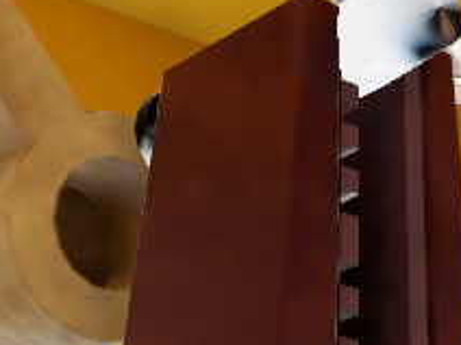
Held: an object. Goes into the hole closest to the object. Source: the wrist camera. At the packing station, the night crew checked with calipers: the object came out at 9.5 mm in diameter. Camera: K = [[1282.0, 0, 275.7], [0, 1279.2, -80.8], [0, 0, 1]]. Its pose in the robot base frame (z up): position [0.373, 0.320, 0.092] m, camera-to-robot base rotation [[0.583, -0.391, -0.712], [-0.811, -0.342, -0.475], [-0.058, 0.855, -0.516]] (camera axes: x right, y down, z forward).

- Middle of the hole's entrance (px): x=115, y=221
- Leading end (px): x=173, y=135
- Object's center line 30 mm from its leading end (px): x=368, y=41
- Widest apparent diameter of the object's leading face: 93 px
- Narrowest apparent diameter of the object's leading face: 72 px
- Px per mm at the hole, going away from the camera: 8.0
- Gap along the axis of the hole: 11.8 mm
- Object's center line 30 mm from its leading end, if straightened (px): x=353, y=43
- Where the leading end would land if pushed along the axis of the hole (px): x=117, y=164

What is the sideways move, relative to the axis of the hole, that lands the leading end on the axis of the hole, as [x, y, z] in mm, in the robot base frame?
[0.0, -0.6, 6.4]

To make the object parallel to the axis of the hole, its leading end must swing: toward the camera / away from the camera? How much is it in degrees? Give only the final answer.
Away, 4 deg

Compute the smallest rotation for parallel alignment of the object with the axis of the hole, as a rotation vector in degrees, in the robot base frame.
[0, -2, 3]

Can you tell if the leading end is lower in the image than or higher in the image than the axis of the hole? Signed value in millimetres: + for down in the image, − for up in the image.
-5.5

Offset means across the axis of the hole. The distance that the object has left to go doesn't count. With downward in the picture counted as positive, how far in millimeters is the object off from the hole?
-5.5 mm

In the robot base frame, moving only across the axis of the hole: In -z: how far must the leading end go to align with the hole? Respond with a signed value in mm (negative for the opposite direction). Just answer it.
-6.4

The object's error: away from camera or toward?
Away from the camera.

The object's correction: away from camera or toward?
Toward the camera.

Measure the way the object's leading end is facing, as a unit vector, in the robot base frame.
[-1.00, 0.06, 0.03]
